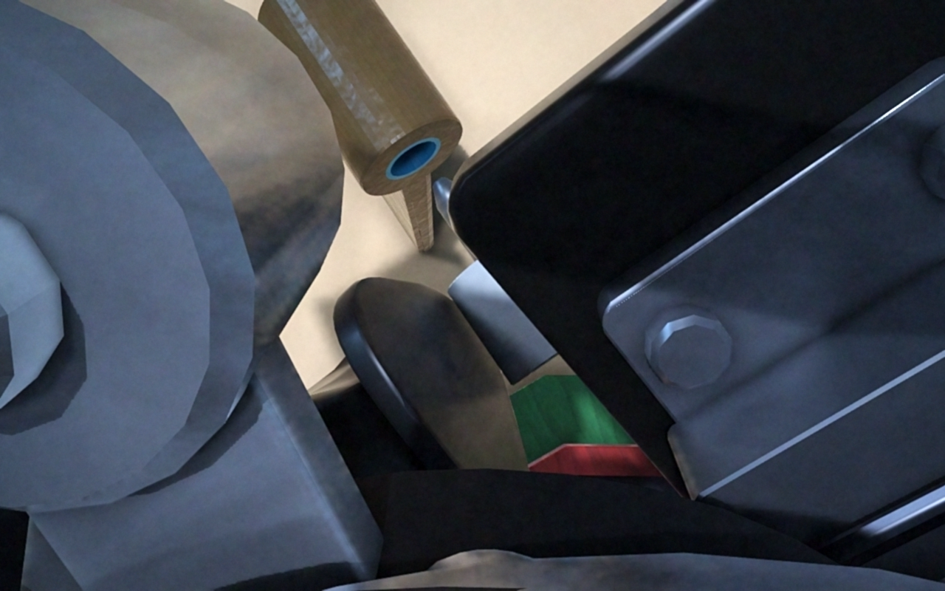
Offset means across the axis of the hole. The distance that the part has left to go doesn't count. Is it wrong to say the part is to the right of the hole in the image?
No
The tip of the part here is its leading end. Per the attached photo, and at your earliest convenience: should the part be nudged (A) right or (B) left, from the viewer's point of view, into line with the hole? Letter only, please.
B
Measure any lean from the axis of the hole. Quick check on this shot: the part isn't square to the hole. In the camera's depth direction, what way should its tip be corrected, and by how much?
Away from the camera, 4°
